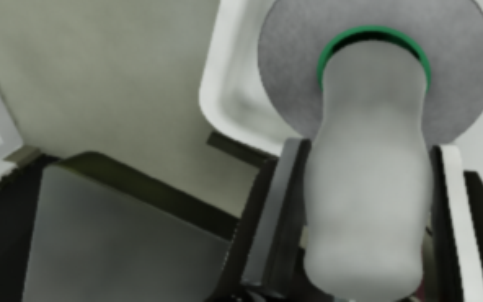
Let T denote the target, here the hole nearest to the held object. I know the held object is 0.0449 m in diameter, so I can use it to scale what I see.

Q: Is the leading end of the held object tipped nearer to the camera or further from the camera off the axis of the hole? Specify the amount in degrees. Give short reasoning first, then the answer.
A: If it were straight, the held object would be seen about 35° from end-on
It's seen about 41° from end-on
Its back end leans 41 - 35 = 6° further from the camera, so its leading end points nearer to the camera
So: 6 degrees nearer
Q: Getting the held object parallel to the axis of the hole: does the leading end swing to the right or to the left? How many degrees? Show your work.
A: Leading end at [373, 83]
50 mm back along its center line: [366, 198]
If it were straight, that would be at [364, 187]
The difference has a component of 3.2 px to the right
At about 3.56 px/mm, that's 3.2 / 3.56 = 0.9 mm
Its back end leans asin(0.9 / 50) = 1° that way, so its leading end points to the left
So: 1 degree right
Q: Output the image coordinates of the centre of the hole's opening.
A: [372, 77]
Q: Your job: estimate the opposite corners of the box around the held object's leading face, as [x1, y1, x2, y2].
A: [323, 39, 425, 119]
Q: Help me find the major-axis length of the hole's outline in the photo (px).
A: 103
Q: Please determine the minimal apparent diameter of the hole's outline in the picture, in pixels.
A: 86
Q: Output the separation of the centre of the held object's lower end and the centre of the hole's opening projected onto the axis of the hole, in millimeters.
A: 3.9
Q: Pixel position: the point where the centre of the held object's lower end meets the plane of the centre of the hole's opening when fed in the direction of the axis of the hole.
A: [374, 78]
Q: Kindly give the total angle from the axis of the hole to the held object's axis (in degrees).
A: 6
